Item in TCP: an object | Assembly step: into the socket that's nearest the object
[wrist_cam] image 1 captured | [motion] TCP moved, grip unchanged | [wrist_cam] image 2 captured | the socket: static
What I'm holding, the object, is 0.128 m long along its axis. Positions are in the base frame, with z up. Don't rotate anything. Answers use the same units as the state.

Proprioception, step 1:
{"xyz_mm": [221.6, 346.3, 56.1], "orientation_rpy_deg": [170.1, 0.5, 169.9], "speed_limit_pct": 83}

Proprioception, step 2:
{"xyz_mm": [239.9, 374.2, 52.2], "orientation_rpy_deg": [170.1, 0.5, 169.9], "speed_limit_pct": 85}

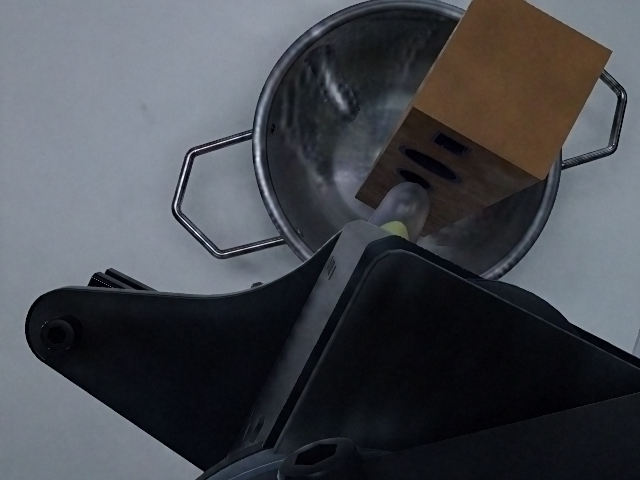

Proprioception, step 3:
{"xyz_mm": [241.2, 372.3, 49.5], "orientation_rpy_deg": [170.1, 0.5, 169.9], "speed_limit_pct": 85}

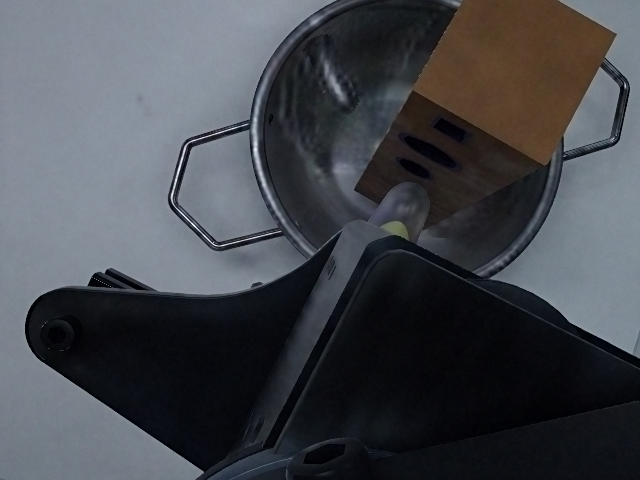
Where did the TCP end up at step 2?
[239.9, 374.2, 52.2]
